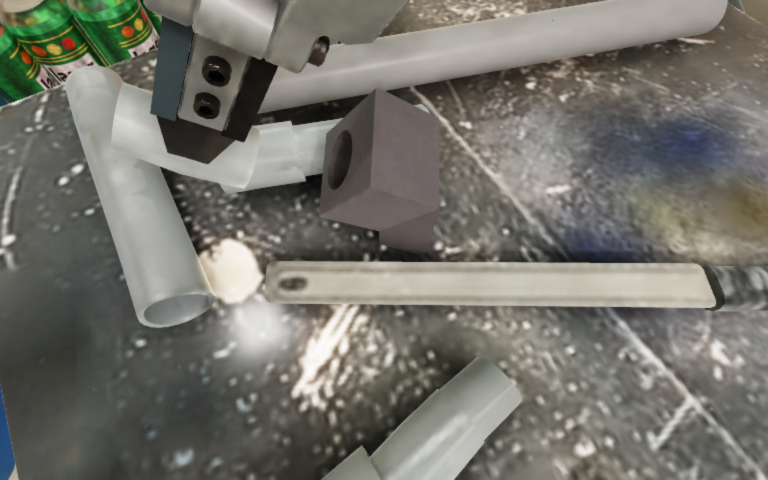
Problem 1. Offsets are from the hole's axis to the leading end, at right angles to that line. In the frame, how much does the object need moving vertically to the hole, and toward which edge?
9 mm, toward the top edge

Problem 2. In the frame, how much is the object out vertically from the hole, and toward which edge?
9 mm, toward the bottom edge

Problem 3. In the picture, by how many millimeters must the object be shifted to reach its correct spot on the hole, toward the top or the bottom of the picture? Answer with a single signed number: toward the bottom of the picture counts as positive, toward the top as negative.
-9 mm
